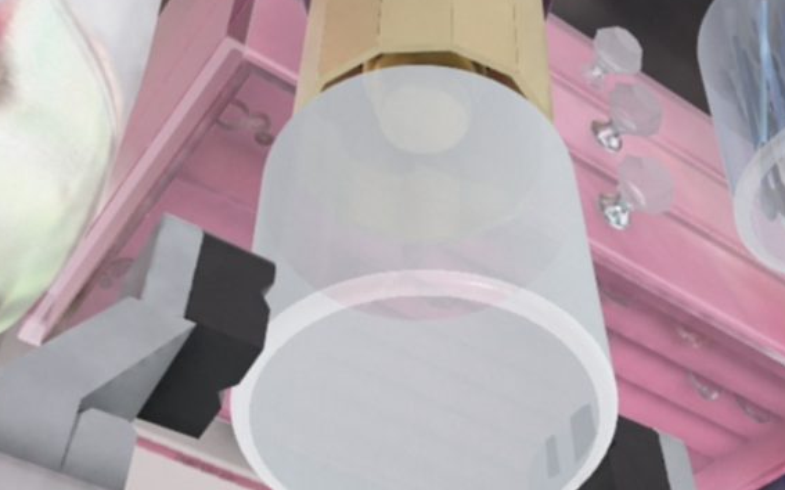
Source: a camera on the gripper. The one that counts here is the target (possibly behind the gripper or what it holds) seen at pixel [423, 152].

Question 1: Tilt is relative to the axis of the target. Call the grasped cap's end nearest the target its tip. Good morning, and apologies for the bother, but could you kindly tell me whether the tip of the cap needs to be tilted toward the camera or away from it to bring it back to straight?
Toward

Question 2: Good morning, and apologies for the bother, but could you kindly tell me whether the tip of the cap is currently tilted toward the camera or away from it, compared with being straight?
Away
